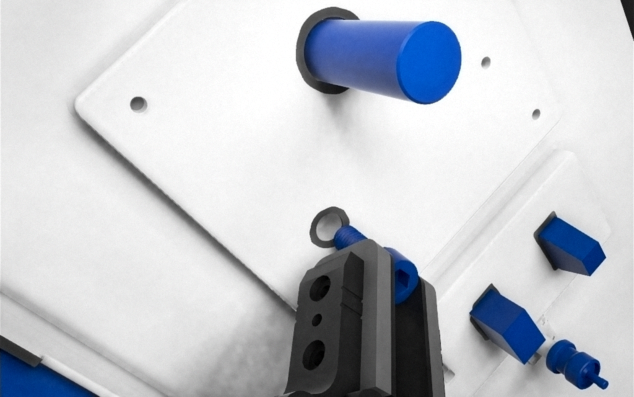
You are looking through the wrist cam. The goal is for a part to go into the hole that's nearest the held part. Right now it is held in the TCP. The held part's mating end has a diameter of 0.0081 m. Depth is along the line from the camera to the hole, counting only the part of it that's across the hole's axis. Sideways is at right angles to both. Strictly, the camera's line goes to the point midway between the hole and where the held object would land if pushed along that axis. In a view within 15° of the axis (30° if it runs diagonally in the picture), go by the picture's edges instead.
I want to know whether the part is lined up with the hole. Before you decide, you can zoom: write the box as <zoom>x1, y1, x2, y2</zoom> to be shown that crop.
<zoom>290, 190, 390, 290</zoom>
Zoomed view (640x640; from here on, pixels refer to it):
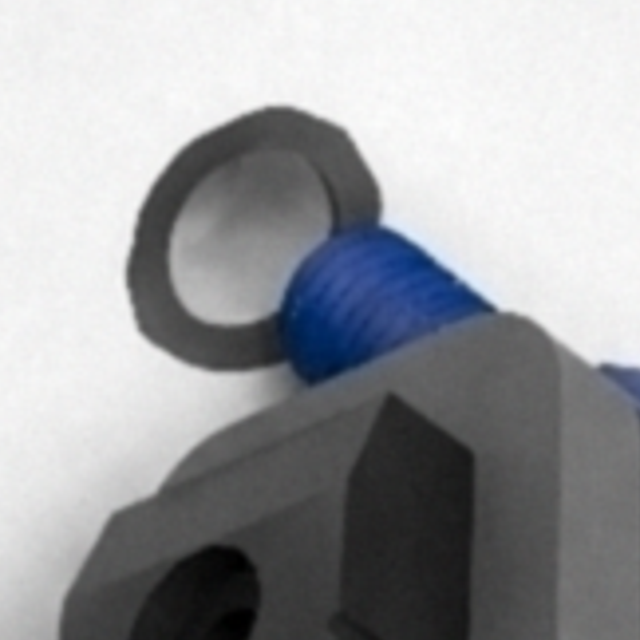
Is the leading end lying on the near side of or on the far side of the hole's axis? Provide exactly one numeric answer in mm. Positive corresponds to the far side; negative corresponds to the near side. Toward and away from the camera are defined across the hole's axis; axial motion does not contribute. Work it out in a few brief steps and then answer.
Leading end at [355, 307], hole at [255, 241]
Gap along the axis ≈ 1.1 mm
Pushed straight in, it lands at [343, 299]
Its miss has a component of 104.5 px to the far side
Scale that way ≈ 17.71 px/mm
Offset = 104.5 / 17.71 = 5.9 mm
Final answer: +5.9
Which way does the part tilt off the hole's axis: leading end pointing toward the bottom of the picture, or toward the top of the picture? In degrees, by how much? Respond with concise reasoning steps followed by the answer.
Leading end at [355, 307]
10 mm back along its center line: [460, 398]
If it were straight, that would be at [468, 388]
The difference has a component of 12.5 px toward the bottom of the picture
At about 23.01 px/mm, that's 12.5 / 23.01 = 0.5 mm
Its tail end leans asin(0.5 / 10) = 3° that way, so its leading end points toward the top of the picture
Final answer: 3° up
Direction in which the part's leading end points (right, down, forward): [-0.41, -0.33, 0.85]
